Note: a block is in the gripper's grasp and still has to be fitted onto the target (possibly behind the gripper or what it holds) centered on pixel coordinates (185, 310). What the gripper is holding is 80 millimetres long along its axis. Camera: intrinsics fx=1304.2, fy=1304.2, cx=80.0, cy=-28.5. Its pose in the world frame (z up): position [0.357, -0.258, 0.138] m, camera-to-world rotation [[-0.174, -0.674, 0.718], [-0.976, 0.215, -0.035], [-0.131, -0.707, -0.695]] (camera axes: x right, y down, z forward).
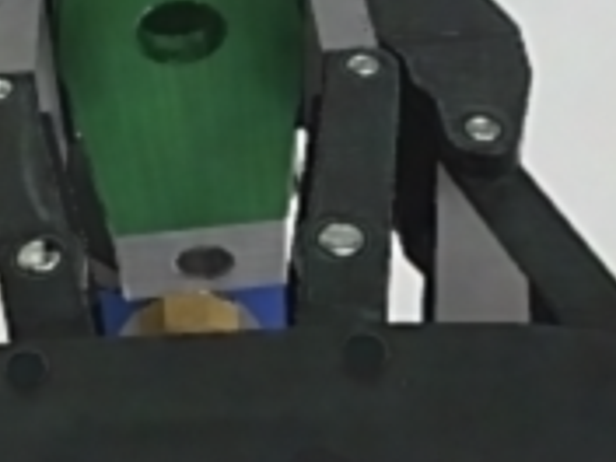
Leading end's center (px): (200, 242)
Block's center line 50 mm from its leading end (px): (178, 37)
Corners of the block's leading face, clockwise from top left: (117, 200), (271, 184), (289, 286), (124, 302)
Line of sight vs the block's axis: 33.2°
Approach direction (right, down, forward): [0.13, 0.71, 0.69]
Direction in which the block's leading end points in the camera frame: [0.12, 0.70, 0.70]
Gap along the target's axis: 26 mm
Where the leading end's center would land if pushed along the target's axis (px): (210, 325)

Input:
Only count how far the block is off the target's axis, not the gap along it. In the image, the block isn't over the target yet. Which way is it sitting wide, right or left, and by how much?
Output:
Right, 4 mm

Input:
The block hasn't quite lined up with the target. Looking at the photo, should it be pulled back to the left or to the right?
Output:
It should be pulled back to the left.

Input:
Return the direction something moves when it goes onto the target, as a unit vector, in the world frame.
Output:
[0.00, 0.00, -1.00]

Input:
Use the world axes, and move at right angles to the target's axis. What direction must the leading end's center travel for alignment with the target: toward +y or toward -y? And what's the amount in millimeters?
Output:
+y, 4 mm

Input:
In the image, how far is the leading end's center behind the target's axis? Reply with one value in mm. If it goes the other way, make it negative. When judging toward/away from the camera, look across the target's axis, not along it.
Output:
-4

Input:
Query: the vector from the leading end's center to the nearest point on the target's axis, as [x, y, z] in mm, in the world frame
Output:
[4.0, 3.6, 0.0]

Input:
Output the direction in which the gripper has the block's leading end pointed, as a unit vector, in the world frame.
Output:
[0.01, 0.01, -1.00]
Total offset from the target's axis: 5 mm
